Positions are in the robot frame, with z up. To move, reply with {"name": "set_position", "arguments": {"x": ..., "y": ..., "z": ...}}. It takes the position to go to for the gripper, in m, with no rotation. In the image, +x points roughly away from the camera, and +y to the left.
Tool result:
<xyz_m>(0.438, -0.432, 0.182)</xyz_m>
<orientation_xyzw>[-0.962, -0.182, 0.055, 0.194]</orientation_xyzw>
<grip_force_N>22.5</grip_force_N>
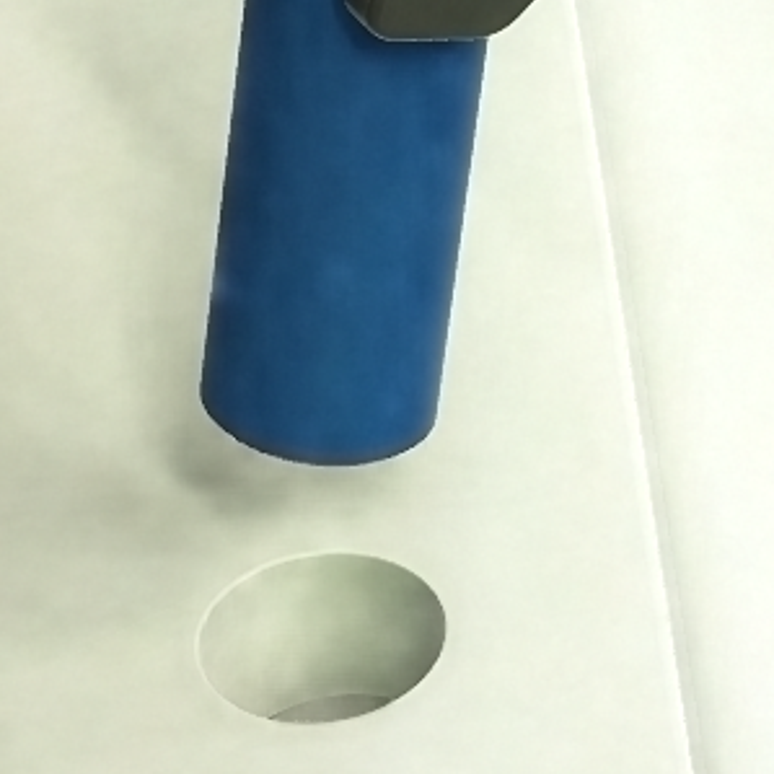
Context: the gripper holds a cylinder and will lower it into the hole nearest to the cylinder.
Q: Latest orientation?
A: [-0.962, -0.182, 0.055, 0.194]
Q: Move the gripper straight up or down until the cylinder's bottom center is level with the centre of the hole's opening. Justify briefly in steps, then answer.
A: Now at (0.438, -0.432, 0.182)
Move by (0.000, 0.000, -0.014)
x: 0.438 + 0.000 = 0.438
y: -0.432 + 0.000 = -0.432
z: 0.182 - 0.014 = 0.168
=> {"name": "set_position", "arguments": {"x": 0.438, "y": -0.432, "z": 0.168}}
